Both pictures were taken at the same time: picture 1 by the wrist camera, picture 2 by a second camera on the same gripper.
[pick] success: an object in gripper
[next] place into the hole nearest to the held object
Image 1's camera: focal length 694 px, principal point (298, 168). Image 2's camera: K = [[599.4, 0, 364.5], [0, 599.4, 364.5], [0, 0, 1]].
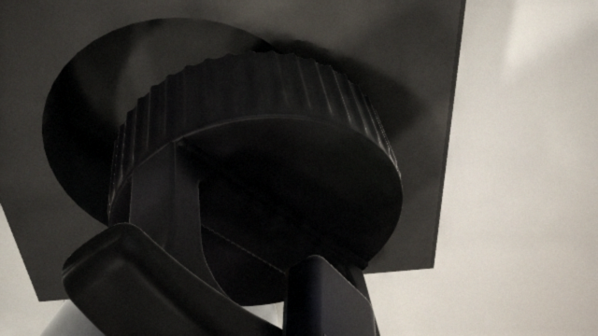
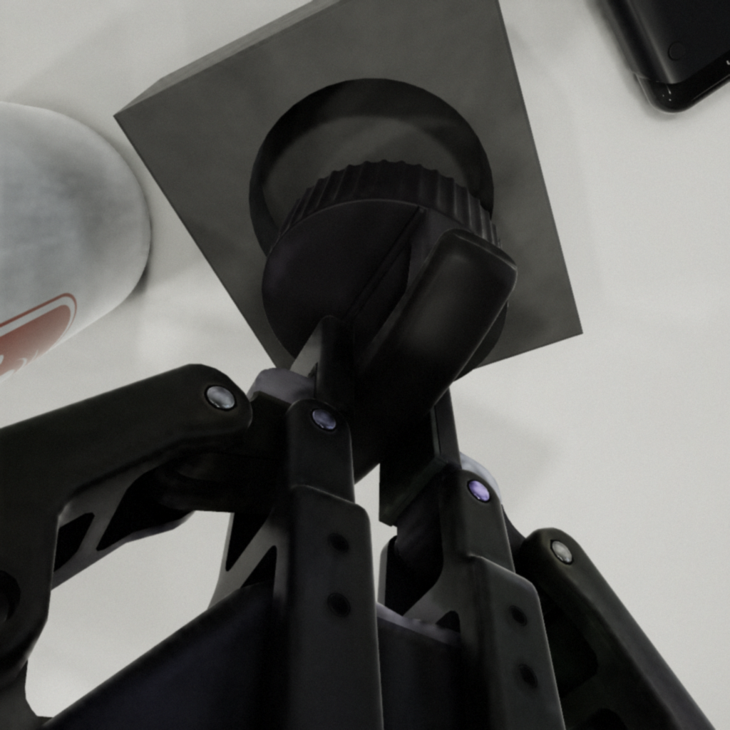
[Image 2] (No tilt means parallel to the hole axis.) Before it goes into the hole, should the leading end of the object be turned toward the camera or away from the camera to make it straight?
away
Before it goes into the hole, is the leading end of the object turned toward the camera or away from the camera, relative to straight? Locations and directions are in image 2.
toward
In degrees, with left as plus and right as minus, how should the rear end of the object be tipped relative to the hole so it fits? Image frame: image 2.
-7°
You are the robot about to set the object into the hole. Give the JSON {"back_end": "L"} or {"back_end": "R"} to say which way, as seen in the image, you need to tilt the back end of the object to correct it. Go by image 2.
{"back_end": "R"}
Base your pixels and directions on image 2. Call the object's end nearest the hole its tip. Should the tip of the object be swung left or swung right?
It should be swung left.
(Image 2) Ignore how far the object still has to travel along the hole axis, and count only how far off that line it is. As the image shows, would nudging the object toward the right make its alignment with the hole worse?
Yes
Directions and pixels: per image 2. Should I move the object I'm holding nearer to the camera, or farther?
I should move it nearer.
